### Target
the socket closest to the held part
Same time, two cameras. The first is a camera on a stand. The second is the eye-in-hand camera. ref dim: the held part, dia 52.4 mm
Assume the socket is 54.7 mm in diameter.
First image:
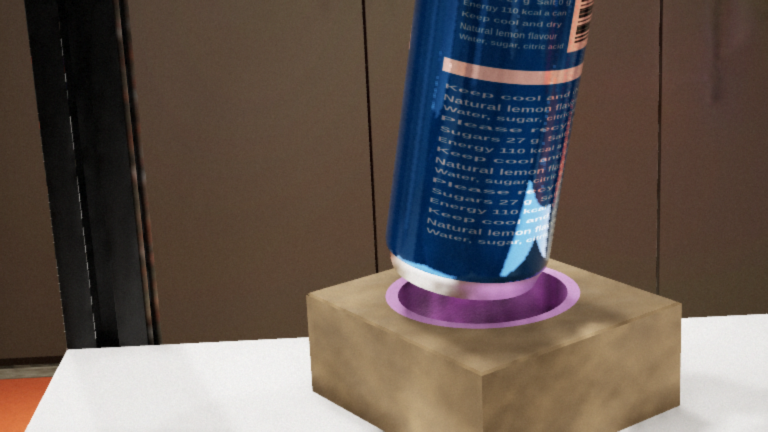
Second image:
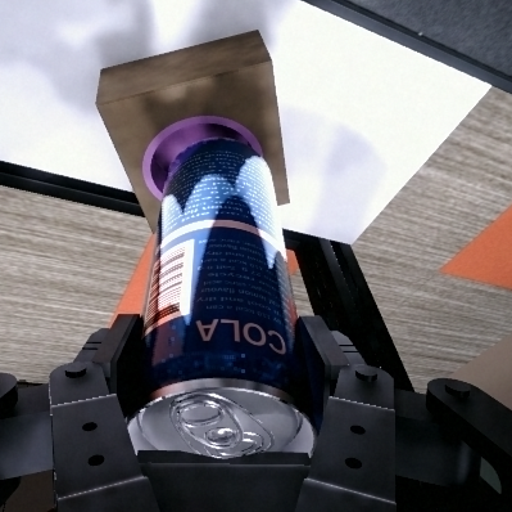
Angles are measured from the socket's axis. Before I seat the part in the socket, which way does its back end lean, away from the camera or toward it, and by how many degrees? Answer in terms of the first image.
Toward the camera, by 4 degrees.
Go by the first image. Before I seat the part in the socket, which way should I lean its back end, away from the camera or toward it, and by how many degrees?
Away from the camera, by 4 degrees.
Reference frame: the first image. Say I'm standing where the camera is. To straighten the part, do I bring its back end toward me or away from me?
Away
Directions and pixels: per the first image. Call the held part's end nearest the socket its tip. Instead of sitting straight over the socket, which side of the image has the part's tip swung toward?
Left
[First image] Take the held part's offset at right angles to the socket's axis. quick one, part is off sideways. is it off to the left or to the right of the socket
to the left
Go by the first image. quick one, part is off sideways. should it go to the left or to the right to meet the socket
to the right
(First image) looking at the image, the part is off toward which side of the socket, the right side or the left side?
the left side
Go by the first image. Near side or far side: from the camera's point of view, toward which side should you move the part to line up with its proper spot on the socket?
Far side
